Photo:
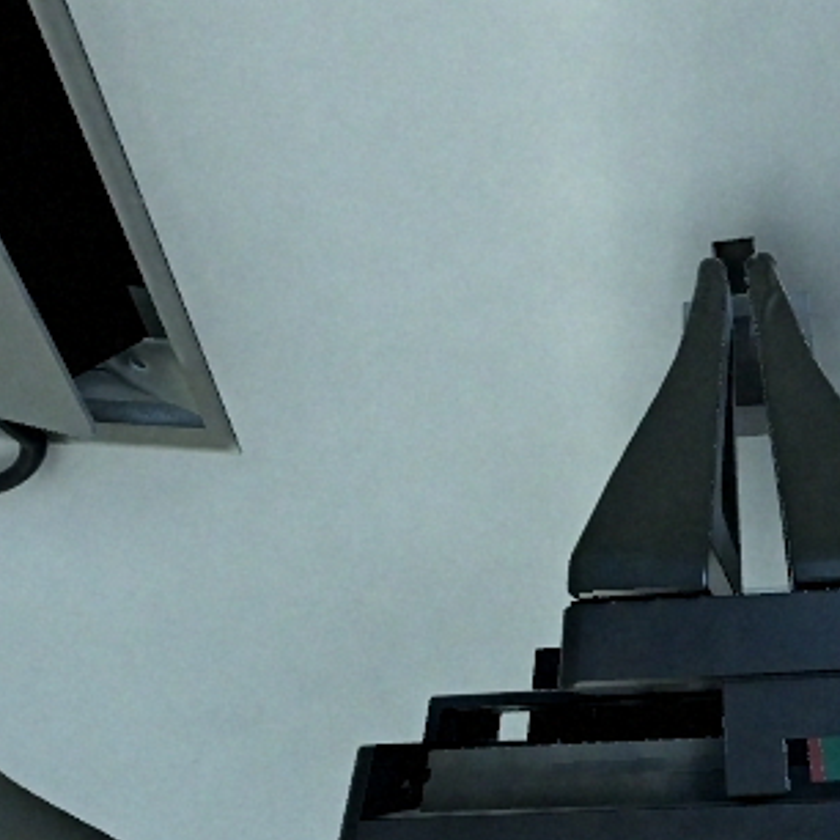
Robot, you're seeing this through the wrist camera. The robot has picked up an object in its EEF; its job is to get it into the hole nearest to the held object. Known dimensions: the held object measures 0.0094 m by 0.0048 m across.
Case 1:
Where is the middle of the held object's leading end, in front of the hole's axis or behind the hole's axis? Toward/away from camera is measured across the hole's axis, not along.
Behind
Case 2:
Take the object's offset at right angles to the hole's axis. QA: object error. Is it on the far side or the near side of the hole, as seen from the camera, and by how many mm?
Far side, 3.2 mm
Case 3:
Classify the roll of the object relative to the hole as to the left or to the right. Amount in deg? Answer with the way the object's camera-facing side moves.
2 degrees right
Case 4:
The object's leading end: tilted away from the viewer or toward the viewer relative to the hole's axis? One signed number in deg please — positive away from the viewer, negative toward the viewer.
0
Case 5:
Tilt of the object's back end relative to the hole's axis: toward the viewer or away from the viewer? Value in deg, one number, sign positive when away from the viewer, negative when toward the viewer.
0
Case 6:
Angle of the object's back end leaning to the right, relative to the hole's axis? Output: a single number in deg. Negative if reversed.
0
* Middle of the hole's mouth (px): (726, 329)
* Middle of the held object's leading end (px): (743, 301)
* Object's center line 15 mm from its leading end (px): (736, 264)
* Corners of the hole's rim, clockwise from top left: (703, 320), (749, 315), (750, 339), (703, 344)
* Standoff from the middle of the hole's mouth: 5.7 mm
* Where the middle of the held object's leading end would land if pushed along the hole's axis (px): (746, 313)
